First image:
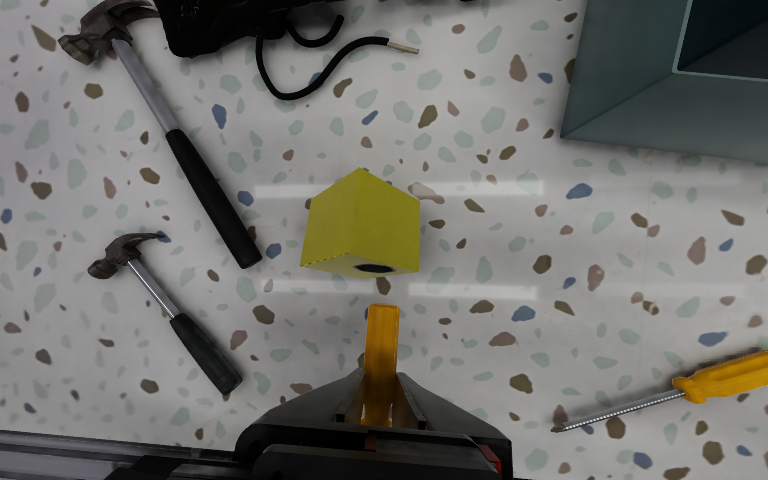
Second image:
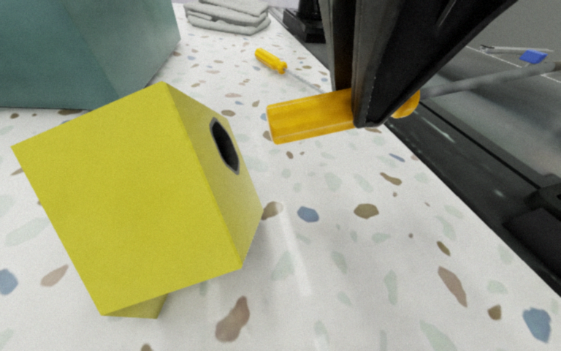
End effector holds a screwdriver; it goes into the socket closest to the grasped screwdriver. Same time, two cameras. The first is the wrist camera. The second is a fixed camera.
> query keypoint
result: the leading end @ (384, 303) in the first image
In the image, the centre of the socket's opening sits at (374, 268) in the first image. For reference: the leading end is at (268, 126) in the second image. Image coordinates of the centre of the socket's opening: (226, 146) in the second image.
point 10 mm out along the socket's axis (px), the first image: (373, 286)
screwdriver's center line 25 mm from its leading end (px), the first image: (381, 350)
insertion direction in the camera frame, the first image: [0.06, -0.95, 0.32]
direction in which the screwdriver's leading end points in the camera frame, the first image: [0.07, -0.99, 0.14]
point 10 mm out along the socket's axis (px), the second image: (248, 138)
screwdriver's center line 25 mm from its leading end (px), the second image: (321, 115)
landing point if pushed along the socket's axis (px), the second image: (229, 141)
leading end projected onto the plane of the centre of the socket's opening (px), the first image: (386, 270)

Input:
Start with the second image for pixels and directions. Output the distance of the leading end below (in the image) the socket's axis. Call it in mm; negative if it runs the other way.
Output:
-1

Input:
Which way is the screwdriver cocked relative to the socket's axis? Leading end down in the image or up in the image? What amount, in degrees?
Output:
9 degrees up

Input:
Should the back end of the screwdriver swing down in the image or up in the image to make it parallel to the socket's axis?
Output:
up

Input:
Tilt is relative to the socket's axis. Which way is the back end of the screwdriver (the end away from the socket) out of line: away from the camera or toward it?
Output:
Away from the camera

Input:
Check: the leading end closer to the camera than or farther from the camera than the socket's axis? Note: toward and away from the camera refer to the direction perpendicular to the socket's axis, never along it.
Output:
farther

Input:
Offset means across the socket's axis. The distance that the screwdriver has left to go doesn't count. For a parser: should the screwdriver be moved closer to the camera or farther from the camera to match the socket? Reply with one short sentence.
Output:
It should be moved closer to the camera.
